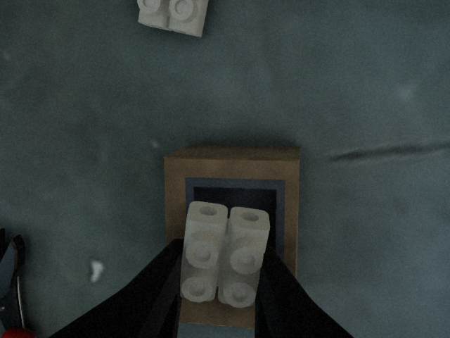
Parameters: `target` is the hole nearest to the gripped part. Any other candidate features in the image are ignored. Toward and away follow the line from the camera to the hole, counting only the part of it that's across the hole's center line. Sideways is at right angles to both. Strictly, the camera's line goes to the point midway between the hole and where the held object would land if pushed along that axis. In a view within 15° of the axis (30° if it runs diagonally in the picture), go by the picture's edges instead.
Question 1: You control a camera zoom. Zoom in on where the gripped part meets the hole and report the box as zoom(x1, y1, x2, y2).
zoom(140, 130, 300, 290)
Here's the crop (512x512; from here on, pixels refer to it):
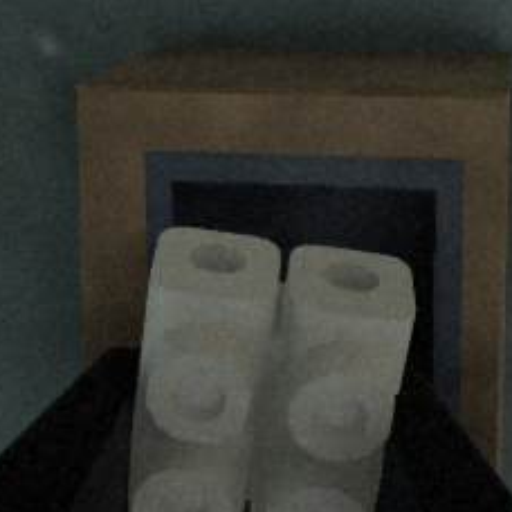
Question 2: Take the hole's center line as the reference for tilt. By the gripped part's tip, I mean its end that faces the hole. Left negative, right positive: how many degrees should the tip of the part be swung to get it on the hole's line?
13°
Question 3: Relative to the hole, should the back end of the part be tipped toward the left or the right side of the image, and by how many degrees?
Toward the left side, 13 degrees
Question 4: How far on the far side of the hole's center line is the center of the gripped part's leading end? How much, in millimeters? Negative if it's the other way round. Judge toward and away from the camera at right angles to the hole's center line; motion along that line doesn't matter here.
0.8
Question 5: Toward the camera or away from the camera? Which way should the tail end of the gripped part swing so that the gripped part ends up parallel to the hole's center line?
toward
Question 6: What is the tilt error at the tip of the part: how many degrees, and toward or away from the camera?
8° toward the camera
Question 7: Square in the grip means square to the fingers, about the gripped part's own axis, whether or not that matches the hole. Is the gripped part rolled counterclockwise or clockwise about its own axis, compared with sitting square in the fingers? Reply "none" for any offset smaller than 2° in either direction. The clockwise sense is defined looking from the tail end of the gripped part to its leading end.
clockwise
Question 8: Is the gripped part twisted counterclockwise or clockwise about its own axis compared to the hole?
clockwise
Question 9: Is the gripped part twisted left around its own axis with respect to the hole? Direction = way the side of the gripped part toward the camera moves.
no
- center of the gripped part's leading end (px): (266, 360)
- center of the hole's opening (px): (301, 328)
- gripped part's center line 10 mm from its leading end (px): (262, 430)
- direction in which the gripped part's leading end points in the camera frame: [0.03, -0.39, 0.92]
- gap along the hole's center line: 8.8 mm
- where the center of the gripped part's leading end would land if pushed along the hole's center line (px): (284, 327)
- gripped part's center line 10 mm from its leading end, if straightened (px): (243, 404)
